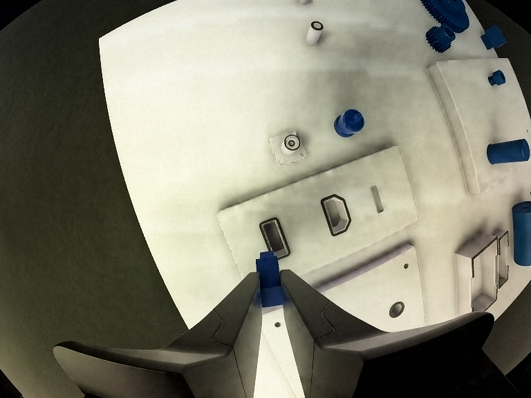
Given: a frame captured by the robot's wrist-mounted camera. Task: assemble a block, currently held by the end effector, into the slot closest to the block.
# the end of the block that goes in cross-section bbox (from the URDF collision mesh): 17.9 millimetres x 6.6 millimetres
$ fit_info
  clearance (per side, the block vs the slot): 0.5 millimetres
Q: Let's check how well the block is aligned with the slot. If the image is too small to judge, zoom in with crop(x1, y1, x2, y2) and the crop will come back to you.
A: crop(200, 200, 320, 320)
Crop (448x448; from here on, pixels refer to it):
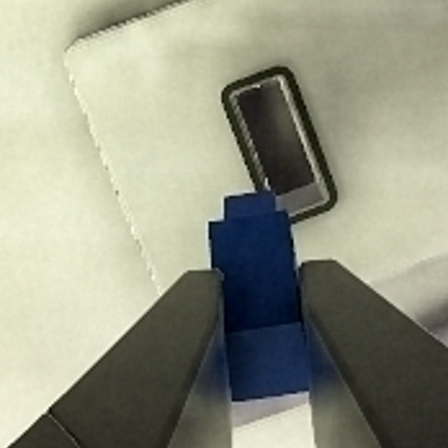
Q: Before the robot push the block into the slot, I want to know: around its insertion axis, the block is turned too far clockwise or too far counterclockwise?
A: Too far clockwise
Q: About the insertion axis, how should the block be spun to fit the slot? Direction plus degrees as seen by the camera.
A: CCW 10°
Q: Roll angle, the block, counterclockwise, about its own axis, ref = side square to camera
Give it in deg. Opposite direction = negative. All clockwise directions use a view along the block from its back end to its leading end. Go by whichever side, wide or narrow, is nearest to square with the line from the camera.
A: 7
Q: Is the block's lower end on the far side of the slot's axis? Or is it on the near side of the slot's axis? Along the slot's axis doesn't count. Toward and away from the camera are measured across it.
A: far side
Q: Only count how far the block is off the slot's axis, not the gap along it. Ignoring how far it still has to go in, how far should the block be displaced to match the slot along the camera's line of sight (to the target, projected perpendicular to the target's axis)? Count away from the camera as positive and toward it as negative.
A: -9.9 mm
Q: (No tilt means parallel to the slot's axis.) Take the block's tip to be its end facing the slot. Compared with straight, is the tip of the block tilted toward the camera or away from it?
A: The tip is tilted 9° toward the camera.
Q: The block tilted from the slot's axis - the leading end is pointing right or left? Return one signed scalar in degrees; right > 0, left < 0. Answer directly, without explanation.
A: 5
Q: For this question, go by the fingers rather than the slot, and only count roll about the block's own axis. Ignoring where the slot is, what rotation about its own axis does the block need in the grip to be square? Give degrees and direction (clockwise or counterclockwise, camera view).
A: 6° clockwise
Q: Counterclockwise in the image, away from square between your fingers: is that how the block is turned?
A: Yes
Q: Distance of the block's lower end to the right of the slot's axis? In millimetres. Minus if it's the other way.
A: -6.9
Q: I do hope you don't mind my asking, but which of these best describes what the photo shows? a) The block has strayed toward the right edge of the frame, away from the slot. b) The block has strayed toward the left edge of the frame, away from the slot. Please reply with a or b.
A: b
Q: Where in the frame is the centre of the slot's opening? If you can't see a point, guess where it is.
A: (280, 148)
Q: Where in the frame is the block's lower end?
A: (260, 252)
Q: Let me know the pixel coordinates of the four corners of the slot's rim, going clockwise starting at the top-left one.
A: (232, 95), (281, 76), (327, 199), (279, 217)
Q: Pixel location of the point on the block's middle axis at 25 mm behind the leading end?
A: (265, 359)
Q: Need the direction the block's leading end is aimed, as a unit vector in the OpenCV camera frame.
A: [-0.01, -0.21, 0.98]
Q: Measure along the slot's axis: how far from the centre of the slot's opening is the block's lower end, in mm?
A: Hard to tell when looking along the axis: about 1 to 15 mm. A look from the side would help.
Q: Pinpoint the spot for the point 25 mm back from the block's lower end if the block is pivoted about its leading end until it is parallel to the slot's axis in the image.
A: (276, 325)
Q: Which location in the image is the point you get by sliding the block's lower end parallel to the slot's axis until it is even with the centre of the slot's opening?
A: (254, 224)
